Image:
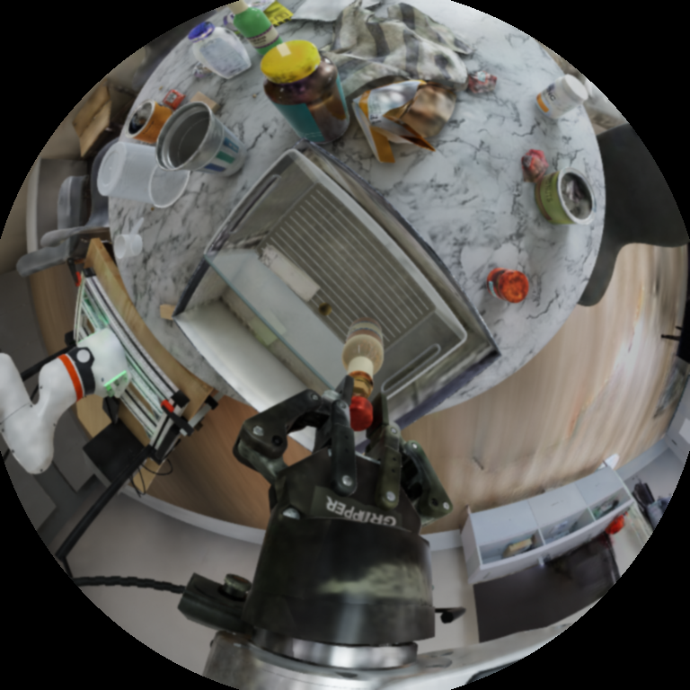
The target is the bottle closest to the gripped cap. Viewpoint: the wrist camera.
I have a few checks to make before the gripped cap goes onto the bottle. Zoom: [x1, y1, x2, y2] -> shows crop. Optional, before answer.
[300, 360, 400, 460]
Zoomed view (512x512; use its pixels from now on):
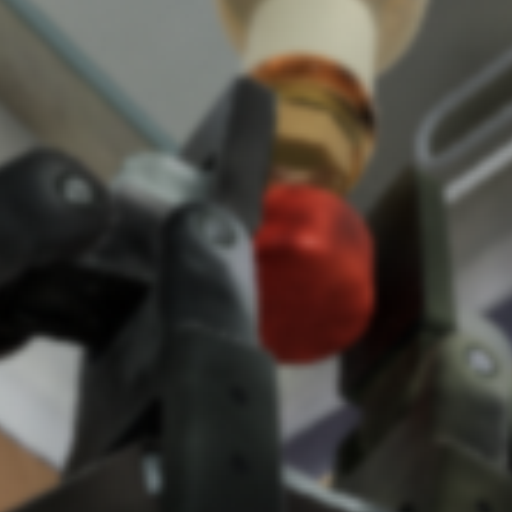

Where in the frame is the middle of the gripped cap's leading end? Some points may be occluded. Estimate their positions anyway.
[292, 250]

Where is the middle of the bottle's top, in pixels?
[289, 186]

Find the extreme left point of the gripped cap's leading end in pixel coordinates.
[212, 239]

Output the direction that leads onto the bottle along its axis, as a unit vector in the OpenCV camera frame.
[0.12, -0.36, 0.92]

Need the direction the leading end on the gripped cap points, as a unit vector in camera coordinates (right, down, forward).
[0.10, -0.39, 0.92]

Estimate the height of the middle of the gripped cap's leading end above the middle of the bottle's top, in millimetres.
12.3 mm

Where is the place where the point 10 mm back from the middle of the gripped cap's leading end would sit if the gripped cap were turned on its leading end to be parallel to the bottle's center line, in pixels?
[287, 289]

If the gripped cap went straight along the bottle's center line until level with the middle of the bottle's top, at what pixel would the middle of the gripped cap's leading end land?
[298, 205]

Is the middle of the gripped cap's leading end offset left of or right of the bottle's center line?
right

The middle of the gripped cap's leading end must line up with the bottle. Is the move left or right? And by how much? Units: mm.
left, 1.9 mm

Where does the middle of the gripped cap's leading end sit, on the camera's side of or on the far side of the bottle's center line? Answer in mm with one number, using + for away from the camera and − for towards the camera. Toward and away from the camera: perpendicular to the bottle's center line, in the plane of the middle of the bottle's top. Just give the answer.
3.4
